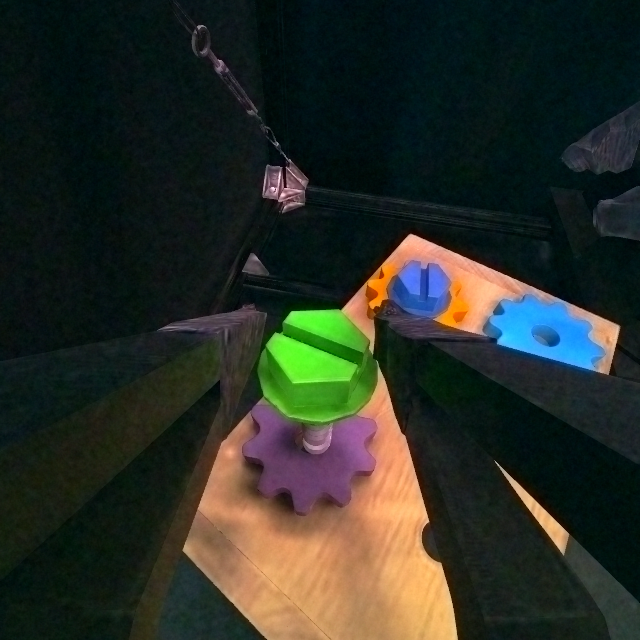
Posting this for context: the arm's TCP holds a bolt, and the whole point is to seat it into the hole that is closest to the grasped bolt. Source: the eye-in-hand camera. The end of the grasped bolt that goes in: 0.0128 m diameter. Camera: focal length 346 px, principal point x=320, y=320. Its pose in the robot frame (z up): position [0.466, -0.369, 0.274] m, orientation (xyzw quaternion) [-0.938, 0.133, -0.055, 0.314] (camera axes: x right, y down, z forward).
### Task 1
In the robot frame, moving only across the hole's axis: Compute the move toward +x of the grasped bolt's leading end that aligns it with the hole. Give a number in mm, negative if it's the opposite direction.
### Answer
-1.2

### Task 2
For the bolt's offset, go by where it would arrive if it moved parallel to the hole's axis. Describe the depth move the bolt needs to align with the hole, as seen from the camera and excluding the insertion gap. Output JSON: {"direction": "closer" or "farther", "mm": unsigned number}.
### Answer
{"direction": "farther", "mm": 3.1}

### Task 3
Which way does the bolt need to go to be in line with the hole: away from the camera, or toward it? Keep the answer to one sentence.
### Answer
It needs to go away from the camera.
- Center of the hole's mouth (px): x=311, y=435
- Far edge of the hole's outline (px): x=311, y=419

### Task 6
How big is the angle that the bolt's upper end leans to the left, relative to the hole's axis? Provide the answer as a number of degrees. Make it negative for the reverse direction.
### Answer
0
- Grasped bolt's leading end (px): x=316, y=440
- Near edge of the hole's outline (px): x=310, y=453
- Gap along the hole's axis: 3.5 mm

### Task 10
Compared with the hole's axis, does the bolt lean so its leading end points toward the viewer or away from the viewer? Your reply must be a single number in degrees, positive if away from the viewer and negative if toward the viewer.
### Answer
-5
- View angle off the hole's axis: 19°
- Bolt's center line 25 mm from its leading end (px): x=317, y=409

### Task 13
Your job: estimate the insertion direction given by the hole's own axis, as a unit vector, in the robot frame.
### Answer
[0.00, 0.00, -1.00]

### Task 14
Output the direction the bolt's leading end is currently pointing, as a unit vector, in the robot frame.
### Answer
[-0.02, -0.09, -1.00]
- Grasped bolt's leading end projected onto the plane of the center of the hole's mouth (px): x=316, y=443
